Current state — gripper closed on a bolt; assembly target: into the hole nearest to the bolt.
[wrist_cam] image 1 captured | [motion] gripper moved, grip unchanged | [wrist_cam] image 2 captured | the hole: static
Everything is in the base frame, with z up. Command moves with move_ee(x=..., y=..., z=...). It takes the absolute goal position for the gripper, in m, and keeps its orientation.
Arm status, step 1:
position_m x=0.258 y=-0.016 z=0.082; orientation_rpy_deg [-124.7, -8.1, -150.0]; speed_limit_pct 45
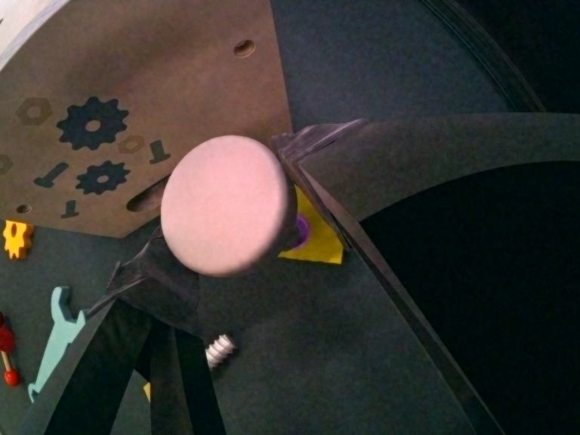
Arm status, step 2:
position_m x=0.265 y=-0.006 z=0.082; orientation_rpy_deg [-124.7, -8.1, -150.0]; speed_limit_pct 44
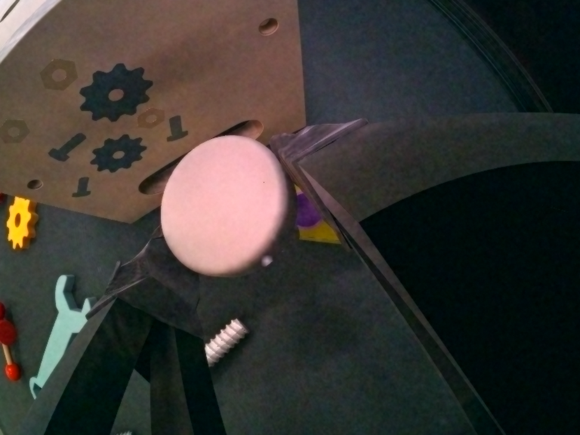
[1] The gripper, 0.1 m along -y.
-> move_ee(x=0.265, y=-0.106, z=0.082)
